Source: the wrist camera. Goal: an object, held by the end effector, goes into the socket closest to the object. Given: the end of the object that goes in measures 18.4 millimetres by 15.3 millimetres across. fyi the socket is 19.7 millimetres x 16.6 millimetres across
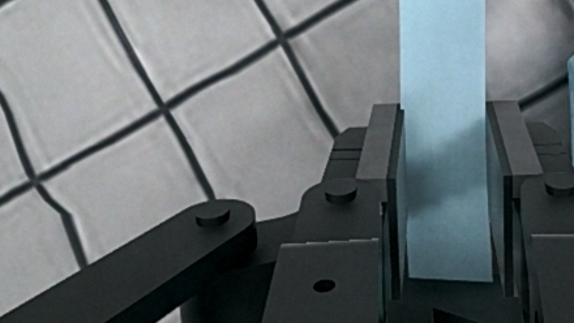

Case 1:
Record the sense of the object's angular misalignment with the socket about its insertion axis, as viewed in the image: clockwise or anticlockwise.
clockwise

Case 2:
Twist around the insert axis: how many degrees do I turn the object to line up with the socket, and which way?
6°, counterclockwise

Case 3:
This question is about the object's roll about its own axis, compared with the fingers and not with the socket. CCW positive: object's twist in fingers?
-7°

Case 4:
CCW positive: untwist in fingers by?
+7°

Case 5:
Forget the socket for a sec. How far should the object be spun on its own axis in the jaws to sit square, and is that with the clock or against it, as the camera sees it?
7 degrees against the clock

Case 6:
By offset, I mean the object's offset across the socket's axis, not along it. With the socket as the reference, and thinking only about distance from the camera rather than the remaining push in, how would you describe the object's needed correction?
Further from the camera

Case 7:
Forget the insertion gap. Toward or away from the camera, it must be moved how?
Away from the camera
